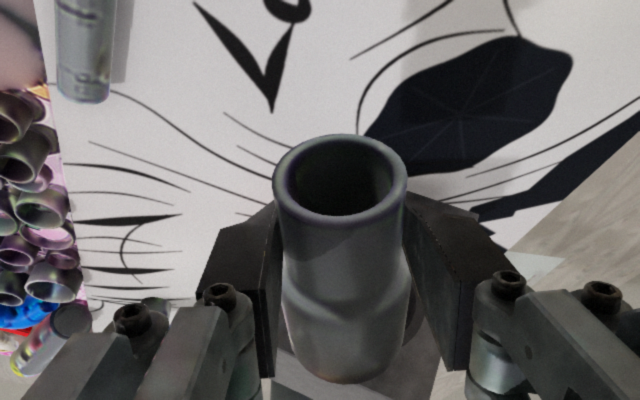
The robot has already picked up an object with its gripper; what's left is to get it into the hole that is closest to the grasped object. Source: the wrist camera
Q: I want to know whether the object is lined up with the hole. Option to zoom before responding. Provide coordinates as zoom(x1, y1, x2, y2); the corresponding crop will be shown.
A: zoom(180, 30, 550, 400)
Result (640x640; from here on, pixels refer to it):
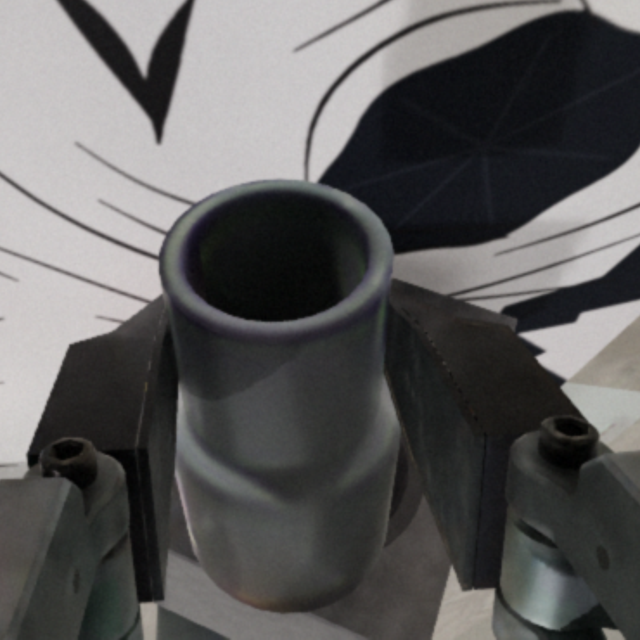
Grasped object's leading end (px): [286, 514]
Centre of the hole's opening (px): [321, 460]
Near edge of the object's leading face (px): [266, 611]
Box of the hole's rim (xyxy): [235, 387, 407, 544]
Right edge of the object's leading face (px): [386, 531]
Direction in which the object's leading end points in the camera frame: [0.07, 0.69, 0.72]
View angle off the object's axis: 28 degrees
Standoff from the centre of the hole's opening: 29 mm
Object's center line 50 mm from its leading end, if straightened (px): [307, 388]
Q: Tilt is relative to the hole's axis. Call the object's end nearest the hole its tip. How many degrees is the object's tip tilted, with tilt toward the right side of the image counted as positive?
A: 6°
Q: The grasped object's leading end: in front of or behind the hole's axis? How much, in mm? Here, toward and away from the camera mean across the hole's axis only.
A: In front, 30 mm
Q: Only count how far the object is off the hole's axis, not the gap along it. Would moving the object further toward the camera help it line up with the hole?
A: No
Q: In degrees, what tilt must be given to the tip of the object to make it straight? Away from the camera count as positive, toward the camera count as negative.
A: +2°
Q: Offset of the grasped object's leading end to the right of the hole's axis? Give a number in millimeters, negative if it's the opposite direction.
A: -6
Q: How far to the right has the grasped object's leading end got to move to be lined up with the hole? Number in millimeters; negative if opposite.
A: 6
